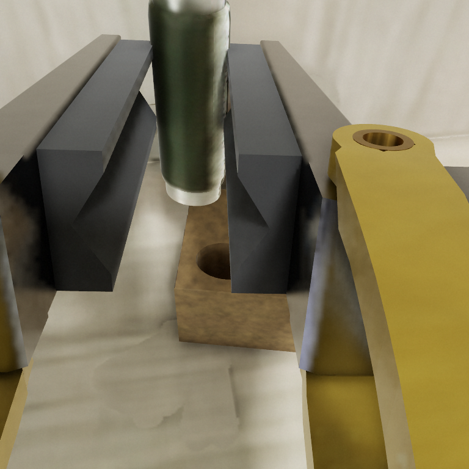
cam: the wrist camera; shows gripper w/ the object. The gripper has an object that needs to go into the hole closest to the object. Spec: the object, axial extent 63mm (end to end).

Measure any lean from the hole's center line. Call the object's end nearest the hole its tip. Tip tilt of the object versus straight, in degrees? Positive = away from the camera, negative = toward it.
-2°
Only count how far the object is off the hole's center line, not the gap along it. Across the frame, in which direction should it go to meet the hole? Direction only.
right
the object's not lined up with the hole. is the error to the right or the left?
to the left
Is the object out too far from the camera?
Yes
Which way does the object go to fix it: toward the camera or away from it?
Toward the camera, 6 mm.
